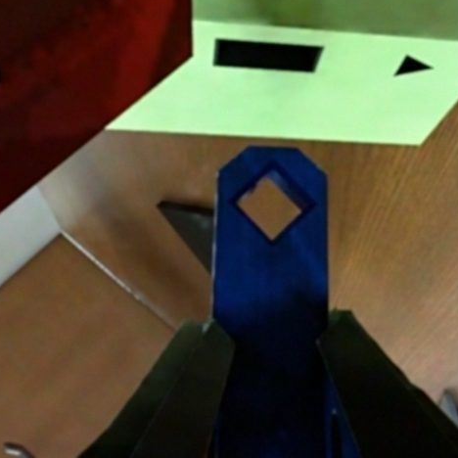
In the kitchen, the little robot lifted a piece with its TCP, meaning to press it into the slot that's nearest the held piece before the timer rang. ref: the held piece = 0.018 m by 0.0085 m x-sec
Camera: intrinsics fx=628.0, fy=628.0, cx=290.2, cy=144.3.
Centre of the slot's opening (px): [267, 56]
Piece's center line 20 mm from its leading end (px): [269, 271]
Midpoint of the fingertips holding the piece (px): [273, 340]
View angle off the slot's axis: 58 degrees
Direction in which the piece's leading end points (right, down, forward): [0.00, -0.96, 0.29]
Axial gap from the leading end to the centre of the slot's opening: 21.5 mm
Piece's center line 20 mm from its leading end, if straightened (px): [271, 268]
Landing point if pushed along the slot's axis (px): [270, 46]
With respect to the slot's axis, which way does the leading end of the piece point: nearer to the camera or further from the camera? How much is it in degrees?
8 degrees nearer
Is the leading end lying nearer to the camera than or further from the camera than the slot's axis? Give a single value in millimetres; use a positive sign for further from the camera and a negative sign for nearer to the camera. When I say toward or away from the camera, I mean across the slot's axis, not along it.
-3.3
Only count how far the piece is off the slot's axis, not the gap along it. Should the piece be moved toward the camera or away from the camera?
away from the camera
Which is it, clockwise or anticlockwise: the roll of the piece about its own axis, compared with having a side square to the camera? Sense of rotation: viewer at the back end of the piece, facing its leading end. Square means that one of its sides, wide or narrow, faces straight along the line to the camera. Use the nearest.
Clockwise
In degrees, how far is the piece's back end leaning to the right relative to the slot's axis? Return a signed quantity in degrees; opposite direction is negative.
-1
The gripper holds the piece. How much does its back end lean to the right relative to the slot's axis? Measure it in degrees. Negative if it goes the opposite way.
-1
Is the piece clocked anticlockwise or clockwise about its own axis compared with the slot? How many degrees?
1 degree anticlockwise
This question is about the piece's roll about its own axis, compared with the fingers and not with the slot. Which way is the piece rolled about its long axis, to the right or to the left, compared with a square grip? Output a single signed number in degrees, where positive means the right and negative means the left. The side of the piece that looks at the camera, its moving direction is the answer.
7
